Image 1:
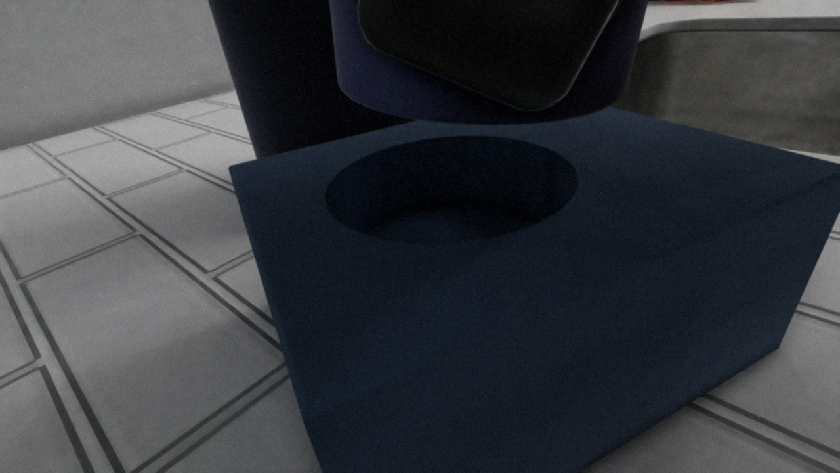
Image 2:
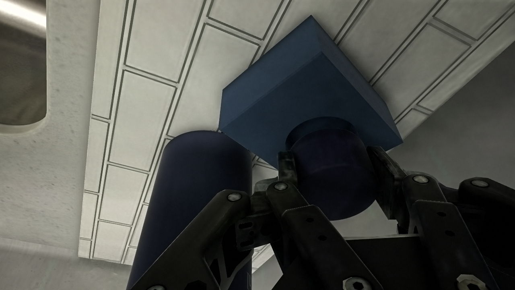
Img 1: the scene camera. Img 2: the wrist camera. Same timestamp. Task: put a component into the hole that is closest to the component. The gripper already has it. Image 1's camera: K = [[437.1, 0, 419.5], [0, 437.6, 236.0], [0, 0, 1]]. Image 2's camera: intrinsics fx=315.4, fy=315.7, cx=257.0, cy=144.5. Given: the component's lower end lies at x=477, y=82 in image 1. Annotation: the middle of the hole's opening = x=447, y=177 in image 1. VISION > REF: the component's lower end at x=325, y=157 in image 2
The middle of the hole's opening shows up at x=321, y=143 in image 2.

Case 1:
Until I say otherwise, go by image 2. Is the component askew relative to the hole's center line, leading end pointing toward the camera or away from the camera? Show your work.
If it were straight, the component would be seen about 50° from end-on
It's seen about 45° from end-on
Its back end leans 50 - 45 = 5° toward the camera, so its leading end points away from the camera
So: away

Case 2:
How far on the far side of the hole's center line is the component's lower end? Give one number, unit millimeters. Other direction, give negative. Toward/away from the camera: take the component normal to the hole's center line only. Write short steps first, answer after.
Image 2: leading end at x=325, y=157, hole at x=321, y=143
Image 1: leading end at x=477, y=82, hole at x=447, y=177
Let g be the gap along the axis, d the offset away from image 2's camera, and s the offset to the right in image 2
s ≈ 0.8 mm
In image 2 it looks 7.9 mm out along the axis: 0.74 g + 0.67 d = 7.9
In image 1 it looks 5.6 mm across the axis (right is positive): -1.0 d = 5.6
Solving: g = 15.7 mm, d = -5.6 mm
So: -5.6

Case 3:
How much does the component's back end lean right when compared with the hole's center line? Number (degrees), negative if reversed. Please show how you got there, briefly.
Leading end at x=325, y=157
20 mm back along its center line: x=332, y=184
If it were straight, that would be at x=331, y=187
The difference has a component of 1.1 px right
At about 2.02 px/mm, that's 1.1 / 2.02 = 0.5 mm
Its back end leans asin(0.5 / 20) = 1° that way, so its leading end points left
So: 1

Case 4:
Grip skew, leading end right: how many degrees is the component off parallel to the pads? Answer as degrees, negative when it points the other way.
0
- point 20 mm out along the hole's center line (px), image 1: x=439, y=55
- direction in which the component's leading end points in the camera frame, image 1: [0.01, 0.84, 0.54]
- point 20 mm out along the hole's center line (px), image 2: x=326, y=169
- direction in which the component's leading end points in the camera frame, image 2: [-0.01, -0.66, 0.75]
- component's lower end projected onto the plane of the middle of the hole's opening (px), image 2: x=321, y=137
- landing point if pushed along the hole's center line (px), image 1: x=480, y=176
